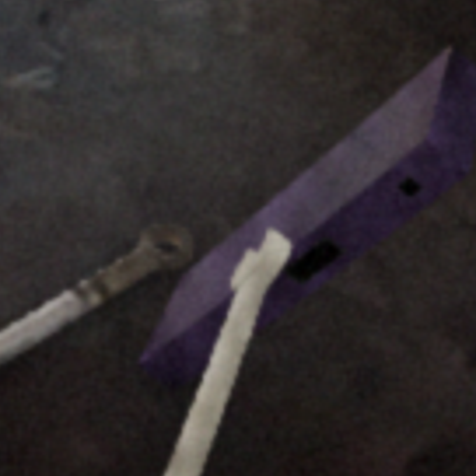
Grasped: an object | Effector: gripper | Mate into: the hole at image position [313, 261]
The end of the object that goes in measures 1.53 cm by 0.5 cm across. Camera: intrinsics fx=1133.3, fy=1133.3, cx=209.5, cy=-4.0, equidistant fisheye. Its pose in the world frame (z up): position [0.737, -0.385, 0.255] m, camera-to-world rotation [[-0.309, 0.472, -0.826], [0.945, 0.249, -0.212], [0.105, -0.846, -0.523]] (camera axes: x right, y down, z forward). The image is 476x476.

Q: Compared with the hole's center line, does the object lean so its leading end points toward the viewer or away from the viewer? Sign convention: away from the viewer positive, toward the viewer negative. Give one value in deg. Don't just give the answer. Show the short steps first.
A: If it were straight, the object would be seen about 44° from end-on
It's seen about 37° from end-on
Its back end leans 44 - 37 = 7° toward the viewer, so its leading end points away from the viewer
So: +7
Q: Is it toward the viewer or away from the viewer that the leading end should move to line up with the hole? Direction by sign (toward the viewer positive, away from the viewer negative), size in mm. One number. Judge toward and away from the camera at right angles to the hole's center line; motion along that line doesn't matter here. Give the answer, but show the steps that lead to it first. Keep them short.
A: Leading end at [268, 244], hole at [313, 261]
Gap along the axis ≈ 18.2 mm
Pushed straight in, it lands at [289, 193]
Its miss has a component of 54.8 px toward the viewer
Scale that way ≈ 3.13 px/mm
Offset = 54.8 / 3.13 = 17.5 mm
So: -17.5
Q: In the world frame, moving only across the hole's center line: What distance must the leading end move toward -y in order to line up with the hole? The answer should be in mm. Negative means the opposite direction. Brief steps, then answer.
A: Move to the right ≈ 11.1 mm, along [0.00, 0.99, -0.12]
Move away from the viewer ≈ 17.5 mm, along [0.00, -0.12, -0.99]
y: 11.1 × 0.99 + 17.5 × -0.12 = 8.9 mm
So: -8.9
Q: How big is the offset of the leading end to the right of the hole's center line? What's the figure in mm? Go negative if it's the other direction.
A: -11.1
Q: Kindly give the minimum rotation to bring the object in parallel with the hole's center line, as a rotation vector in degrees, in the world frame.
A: [0, 7, -3]
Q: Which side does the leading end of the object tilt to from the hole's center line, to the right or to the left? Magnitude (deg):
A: left, 2°
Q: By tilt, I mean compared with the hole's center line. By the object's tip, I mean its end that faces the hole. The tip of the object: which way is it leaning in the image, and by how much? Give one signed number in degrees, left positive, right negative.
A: 2°
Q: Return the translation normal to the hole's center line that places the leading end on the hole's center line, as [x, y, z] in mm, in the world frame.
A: [0.0, 8.9, -18.7]
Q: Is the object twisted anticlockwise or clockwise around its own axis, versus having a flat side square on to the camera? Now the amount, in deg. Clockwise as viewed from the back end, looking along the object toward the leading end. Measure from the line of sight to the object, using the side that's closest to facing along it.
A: clockwise, 20°
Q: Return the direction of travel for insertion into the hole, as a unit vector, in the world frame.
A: [-1.00, 0.00, 0.00]
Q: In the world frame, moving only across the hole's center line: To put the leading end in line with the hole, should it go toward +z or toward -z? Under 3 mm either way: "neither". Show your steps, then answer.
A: Move to the right ≈ 11.1 mm, along [0.00, 0.99, -0.12]
Move away from the viewer ≈ 17.5 mm, along [0.00, -0.12, -0.99]
z: 11.1 × -0.12 + 17.5 × -0.99 = -18.7 mm
So: -z
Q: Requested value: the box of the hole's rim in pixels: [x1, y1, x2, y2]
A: [284, 238, 343, 283]
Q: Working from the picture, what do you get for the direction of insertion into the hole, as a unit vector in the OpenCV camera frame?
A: [0.31, -0.47, 0.83]
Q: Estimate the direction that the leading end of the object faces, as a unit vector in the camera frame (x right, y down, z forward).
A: [0.25, -0.38, 0.89]
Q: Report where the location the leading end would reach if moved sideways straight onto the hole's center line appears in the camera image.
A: [294, 313]
